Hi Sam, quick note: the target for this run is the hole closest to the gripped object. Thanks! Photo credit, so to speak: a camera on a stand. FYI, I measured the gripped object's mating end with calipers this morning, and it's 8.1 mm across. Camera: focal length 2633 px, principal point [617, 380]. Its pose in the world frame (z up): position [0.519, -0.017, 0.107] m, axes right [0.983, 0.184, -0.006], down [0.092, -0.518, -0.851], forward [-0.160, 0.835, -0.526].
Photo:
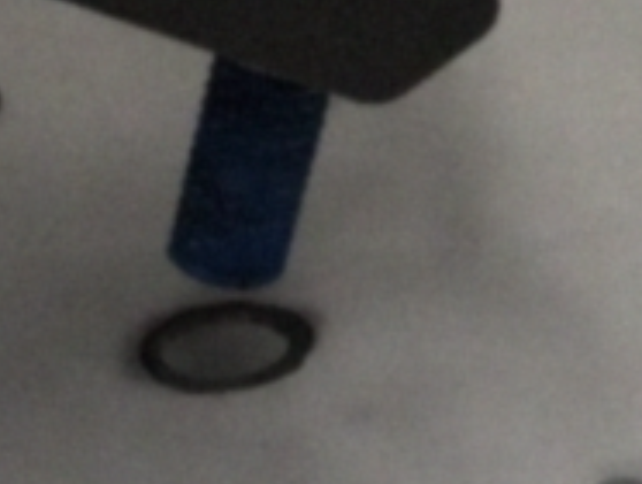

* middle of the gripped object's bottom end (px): [225, 258]
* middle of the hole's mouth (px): [224, 345]
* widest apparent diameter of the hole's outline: 129 px
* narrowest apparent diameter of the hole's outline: 64 px
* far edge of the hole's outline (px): [221, 313]
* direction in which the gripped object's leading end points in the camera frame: [-0.29, 0.80, 0.52]
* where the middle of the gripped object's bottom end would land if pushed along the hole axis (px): [231, 314]
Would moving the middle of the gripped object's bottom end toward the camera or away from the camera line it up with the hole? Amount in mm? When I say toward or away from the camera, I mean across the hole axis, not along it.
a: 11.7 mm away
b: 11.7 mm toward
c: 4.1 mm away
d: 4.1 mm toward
d
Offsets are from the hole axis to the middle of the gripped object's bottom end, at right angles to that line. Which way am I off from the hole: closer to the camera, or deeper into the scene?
Deeper into the scene.
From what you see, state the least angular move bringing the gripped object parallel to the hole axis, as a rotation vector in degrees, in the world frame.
[2, -17, 0]
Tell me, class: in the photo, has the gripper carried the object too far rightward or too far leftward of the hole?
It has carried it too far rightward.
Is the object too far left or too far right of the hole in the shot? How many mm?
Right, 0.7 mm
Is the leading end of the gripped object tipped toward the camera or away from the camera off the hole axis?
away
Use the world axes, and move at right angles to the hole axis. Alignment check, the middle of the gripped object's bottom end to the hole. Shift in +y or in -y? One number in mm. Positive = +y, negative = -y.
-4.1
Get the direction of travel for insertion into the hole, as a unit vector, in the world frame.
[0.00, 0.00, -1.00]
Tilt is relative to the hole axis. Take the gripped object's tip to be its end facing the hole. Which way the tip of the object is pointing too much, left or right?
It points too much to the left.
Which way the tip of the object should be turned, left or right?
It should be turned to the right.
